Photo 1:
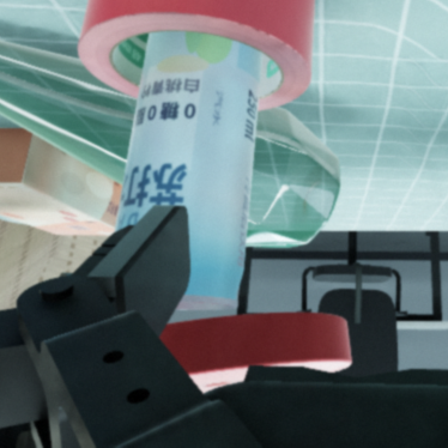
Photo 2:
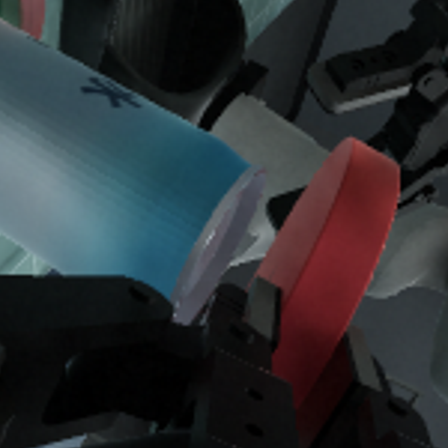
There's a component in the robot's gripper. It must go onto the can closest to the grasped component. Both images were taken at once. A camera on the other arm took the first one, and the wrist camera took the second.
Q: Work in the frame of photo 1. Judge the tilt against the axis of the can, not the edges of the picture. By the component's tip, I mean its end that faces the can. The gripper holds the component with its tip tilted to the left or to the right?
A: The tip is tilted to the left.
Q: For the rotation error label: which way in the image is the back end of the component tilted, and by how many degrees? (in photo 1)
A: Right, 7°
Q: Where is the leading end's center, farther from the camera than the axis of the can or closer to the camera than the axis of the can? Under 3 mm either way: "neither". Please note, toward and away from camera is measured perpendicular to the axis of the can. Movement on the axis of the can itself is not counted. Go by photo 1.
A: closer
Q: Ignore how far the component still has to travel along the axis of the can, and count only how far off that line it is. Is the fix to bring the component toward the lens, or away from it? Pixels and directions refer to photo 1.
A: Away from the lens, 15.0 mm.
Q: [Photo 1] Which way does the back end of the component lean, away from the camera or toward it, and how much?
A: Toward the camera, 7 degrees.
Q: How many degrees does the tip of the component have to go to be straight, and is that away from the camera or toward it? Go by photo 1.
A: 7°, toward the camera
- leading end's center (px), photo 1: (215, 340)
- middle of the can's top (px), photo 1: (173, 305)
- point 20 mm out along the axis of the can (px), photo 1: (166, 361)
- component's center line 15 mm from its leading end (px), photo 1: (216, 385)
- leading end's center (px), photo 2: (267, 283)
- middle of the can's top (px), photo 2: (220, 253)
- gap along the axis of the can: 12.5 mm
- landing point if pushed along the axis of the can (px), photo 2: (229, 262)
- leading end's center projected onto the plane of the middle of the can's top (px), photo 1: (219, 304)
